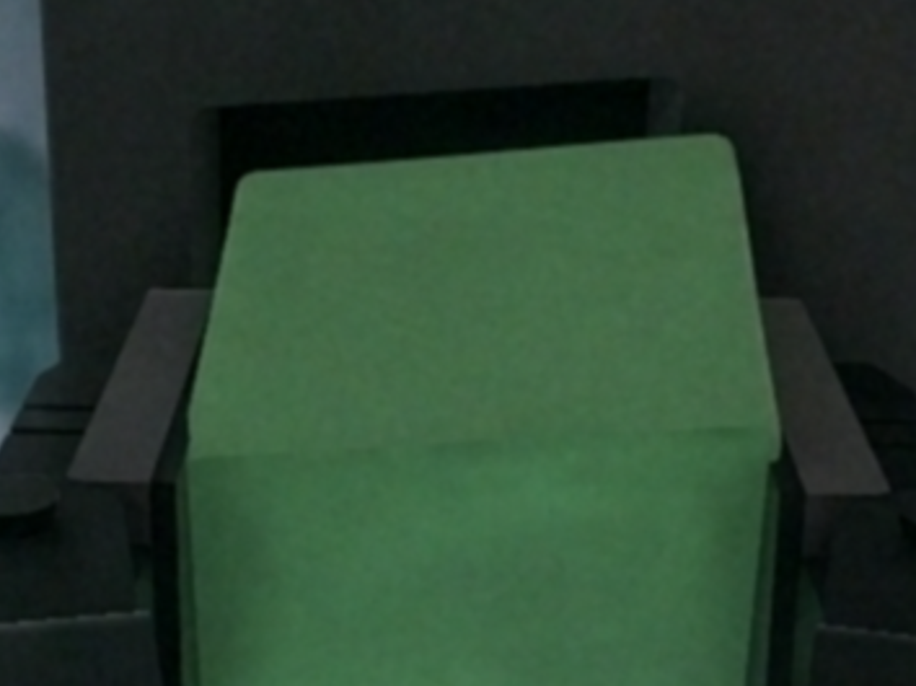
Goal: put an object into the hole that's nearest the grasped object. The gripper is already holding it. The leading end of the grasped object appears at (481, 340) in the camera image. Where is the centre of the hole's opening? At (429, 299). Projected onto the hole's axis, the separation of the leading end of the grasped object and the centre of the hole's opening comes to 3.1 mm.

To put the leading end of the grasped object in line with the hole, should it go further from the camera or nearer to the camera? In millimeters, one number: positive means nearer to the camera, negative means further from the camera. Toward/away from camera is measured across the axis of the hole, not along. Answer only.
+2.3

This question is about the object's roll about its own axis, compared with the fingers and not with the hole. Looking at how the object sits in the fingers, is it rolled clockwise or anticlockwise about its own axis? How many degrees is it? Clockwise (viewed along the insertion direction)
Anticlockwise, 1°

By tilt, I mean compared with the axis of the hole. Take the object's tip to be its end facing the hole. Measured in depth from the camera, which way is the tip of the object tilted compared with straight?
Toward the camera

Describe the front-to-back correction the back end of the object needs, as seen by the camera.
Leaning toward the camera

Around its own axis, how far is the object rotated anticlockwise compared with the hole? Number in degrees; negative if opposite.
+1

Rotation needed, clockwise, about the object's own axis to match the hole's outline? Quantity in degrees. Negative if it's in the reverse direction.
+1

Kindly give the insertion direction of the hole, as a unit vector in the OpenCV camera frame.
[0.01, -0.40, 0.92]

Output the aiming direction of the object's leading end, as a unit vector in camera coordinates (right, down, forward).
[0.02, -0.49, 0.87]

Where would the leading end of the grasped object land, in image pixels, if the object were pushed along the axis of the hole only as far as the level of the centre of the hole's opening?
(481, 324)

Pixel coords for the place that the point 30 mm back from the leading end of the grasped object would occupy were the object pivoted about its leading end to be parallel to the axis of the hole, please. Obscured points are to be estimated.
(489, 538)
